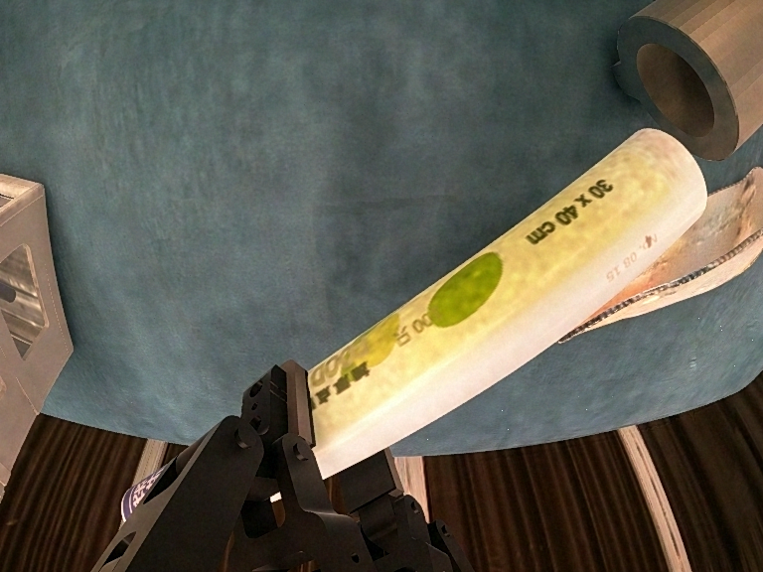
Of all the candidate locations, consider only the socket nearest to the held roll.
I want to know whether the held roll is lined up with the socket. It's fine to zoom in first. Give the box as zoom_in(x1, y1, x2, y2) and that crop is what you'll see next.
zoom_in(293, 50, 763, 520)
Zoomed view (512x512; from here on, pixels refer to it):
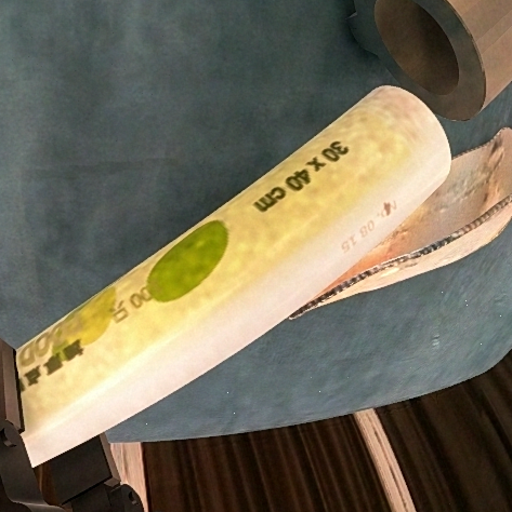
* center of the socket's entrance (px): x=415, y=45
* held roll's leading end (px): x=410, y=134
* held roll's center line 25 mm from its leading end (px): x=364, y=173
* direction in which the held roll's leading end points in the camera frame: [0.79, -0.58, -0.19]
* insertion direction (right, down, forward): [0.74, -0.57, -0.37]
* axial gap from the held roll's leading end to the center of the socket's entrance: 2.9 cm
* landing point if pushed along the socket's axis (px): x=459, y=91

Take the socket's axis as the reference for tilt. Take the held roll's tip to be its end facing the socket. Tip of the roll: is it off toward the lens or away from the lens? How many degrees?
Away from the lens, 10.9°

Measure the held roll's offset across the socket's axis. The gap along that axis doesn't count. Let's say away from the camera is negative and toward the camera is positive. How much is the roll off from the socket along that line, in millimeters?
+6 mm

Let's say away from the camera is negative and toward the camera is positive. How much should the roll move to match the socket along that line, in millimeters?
-6 mm
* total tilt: 10.9°
